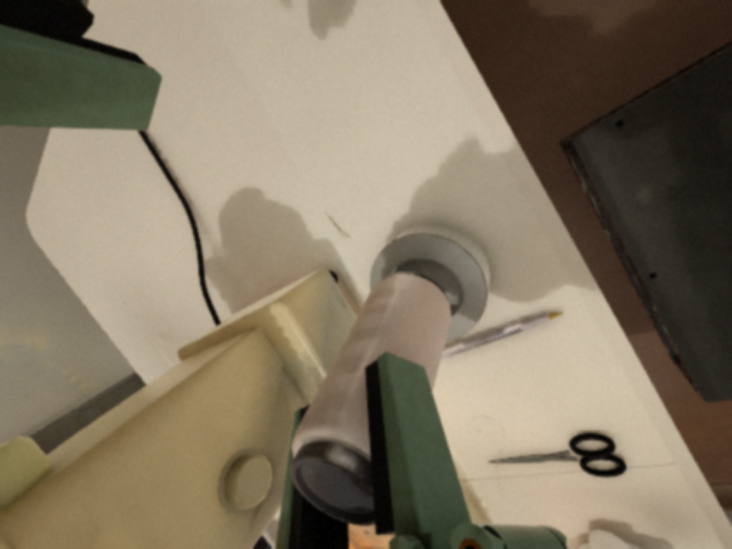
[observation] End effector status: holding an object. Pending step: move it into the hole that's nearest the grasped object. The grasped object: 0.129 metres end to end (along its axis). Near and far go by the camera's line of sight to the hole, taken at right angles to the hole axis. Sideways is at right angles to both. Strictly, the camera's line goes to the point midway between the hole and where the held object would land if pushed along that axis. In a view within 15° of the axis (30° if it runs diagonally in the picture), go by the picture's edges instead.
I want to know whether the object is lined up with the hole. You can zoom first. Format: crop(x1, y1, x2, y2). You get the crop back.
crop(190, 170, 530, 510)
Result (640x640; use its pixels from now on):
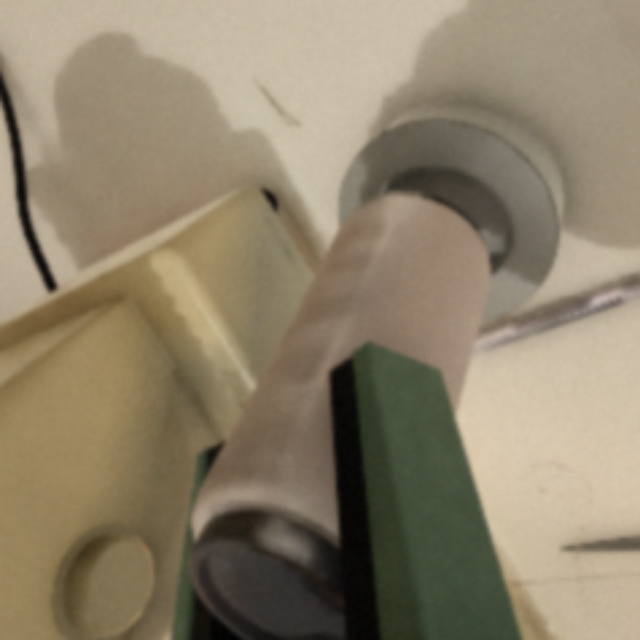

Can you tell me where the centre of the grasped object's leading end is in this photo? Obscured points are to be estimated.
(414, 250)

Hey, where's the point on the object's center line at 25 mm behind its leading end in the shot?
(399, 287)

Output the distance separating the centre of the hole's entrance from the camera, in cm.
23.5 cm

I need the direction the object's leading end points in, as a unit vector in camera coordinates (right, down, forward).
[0.32, -0.41, 0.85]

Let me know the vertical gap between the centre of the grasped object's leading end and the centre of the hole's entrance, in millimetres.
24.1 mm

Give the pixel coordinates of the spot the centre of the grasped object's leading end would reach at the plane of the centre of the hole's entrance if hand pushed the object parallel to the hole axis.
(430, 224)

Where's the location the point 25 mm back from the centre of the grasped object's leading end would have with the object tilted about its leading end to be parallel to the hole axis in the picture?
(394, 282)

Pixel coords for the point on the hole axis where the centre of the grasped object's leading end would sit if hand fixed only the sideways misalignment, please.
(424, 254)

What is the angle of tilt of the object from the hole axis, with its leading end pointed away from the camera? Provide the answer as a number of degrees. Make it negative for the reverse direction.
-1

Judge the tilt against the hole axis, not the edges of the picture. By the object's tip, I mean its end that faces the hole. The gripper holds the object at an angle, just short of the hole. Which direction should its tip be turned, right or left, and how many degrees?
Right, 5 degrees
